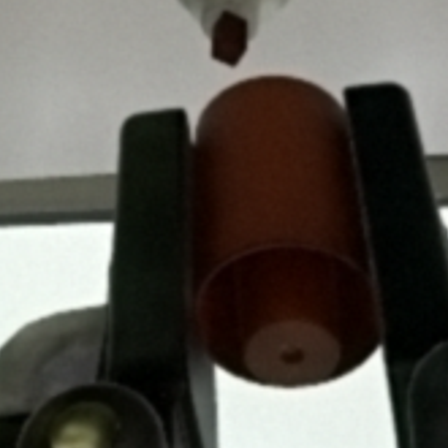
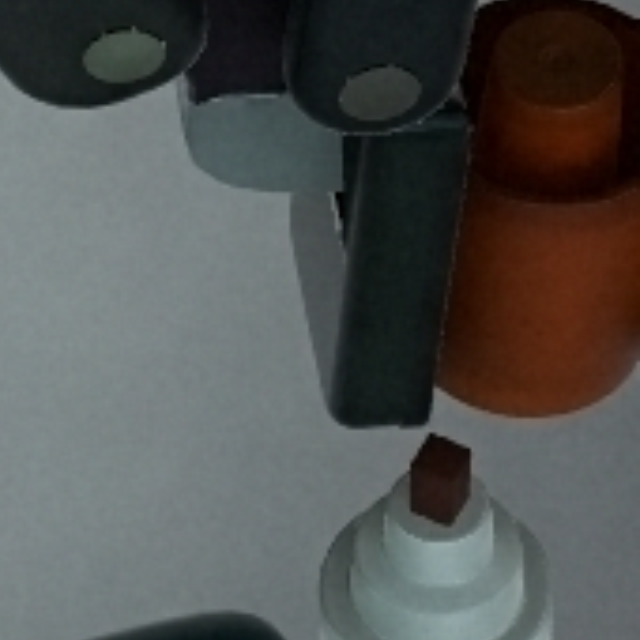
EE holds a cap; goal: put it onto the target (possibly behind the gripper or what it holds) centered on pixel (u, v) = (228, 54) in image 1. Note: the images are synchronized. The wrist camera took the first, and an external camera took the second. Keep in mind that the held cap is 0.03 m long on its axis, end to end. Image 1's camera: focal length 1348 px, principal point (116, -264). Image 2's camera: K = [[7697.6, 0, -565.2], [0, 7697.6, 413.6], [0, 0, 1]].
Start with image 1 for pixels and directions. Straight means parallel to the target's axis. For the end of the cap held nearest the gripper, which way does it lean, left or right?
right
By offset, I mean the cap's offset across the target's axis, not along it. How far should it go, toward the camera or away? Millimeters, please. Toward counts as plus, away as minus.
-0.8 mm
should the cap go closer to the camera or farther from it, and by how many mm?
farther from the camera, 0.8 mm
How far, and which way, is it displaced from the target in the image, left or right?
5.6 mm right
